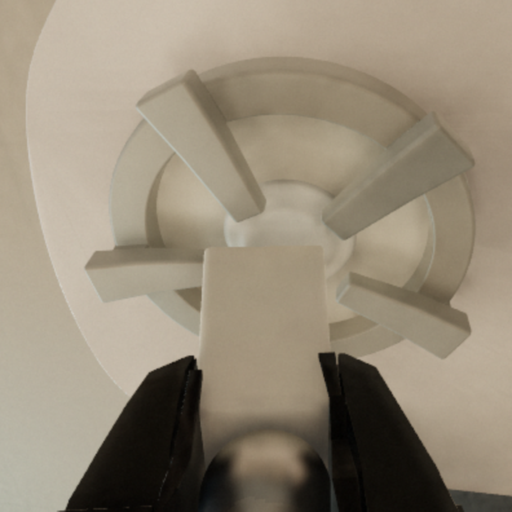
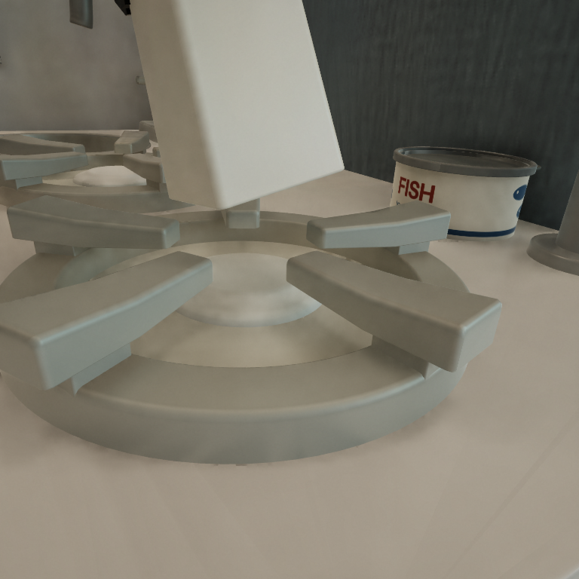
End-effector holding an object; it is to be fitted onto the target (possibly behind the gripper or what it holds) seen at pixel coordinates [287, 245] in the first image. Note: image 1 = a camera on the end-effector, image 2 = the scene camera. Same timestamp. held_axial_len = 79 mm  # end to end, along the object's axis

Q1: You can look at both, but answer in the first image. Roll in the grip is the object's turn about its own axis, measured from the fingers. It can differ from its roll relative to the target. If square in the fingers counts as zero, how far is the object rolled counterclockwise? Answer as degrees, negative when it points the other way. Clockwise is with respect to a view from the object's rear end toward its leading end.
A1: -1
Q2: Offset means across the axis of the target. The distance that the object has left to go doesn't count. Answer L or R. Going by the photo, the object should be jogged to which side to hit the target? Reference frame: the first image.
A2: R
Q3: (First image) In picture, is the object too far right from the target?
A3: No
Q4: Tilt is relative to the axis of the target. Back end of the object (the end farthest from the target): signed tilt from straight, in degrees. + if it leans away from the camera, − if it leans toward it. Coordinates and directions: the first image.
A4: -12°
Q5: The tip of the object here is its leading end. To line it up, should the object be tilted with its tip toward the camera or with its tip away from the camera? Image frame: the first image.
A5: Tilt it 12° with its tip toward the camera.
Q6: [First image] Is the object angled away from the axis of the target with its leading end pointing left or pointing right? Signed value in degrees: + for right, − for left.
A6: -7
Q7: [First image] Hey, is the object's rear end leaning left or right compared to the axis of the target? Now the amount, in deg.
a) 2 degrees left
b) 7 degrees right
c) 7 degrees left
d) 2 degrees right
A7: b
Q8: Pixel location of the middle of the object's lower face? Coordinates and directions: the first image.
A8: (265, 296)
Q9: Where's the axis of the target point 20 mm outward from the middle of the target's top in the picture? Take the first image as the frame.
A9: (281, 283)
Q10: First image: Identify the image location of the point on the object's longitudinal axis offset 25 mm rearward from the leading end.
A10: (265, 348)
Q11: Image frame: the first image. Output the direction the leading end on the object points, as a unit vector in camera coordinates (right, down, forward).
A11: [-0.07, -0.39, 0.92]
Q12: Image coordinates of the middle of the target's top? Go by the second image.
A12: (245, 270)
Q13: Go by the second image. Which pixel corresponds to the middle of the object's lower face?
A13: (252, 185)
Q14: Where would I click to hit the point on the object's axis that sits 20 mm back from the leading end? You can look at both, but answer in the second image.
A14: (234, 105)
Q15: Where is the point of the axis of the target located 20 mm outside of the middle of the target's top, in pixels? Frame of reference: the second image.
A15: (246, 204)
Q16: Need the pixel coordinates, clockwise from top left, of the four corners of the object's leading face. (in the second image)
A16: (167, 199), (275, 167), (348, 169), (220, 211)
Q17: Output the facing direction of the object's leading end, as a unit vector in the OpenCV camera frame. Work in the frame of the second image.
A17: [0.19, 0.90, 0.39]
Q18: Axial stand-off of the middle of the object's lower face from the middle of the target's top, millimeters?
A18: 26.3 mm
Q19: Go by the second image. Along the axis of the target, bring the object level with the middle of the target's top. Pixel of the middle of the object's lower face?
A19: (251, 275)
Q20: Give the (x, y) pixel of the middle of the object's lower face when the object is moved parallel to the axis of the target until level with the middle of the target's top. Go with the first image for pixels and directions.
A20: (276, 243)
